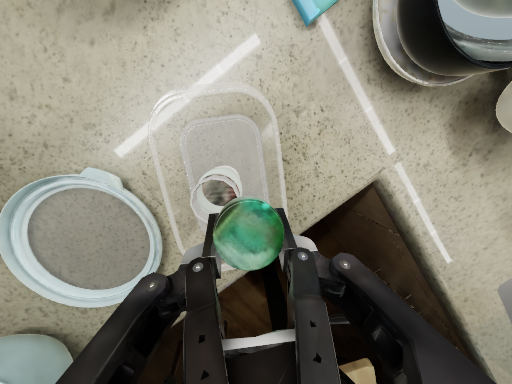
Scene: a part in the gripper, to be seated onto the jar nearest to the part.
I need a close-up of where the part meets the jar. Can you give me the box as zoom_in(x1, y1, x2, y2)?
zoom_in(140, 140, 330, 330)
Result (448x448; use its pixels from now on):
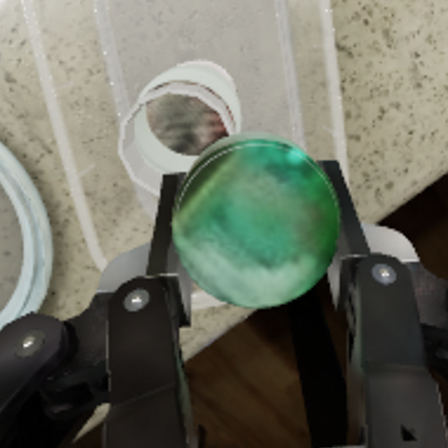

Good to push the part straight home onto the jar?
Not yet. Swing the part's rear end 8° farther from the camera, pivoting on its leading end. Move the part 25.4 mm left and 8.4 mm closer to the camera. Then push it straight on.
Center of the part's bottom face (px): (255, 205)
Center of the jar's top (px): (176, 145)
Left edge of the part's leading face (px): (179, 195)
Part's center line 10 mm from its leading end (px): (256, 216)
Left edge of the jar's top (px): (117, 136)
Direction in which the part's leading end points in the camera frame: [-0.08, -0.08, 0.99]
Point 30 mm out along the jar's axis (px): (159, 179)
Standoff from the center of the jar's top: 19.0 mm
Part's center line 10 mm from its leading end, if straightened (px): (257, 221)
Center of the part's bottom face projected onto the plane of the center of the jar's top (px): (252, 181)
